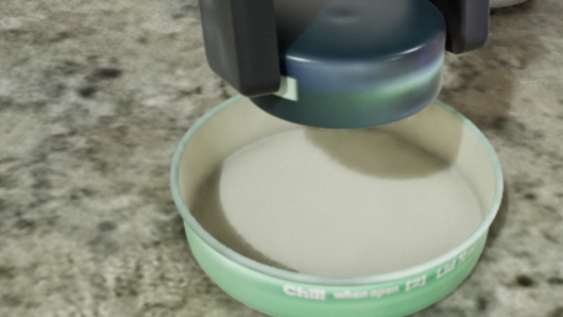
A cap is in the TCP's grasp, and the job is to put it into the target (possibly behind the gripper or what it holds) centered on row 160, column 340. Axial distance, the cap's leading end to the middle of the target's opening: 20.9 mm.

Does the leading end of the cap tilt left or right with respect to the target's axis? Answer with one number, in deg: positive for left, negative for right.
-2
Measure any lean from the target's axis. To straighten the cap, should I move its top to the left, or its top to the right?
Top to the right
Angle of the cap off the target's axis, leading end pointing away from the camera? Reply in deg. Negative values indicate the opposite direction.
-4
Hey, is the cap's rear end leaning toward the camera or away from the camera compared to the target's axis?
away
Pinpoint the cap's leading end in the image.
(343, 78)
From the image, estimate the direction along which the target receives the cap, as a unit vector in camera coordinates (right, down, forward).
[-0.08, 0.73, 0.67]
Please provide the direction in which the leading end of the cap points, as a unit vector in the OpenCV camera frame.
[-0.03, 0.78, 0.63]
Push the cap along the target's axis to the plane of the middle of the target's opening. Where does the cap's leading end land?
(340, 161)
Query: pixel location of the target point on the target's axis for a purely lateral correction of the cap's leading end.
(342, 78)
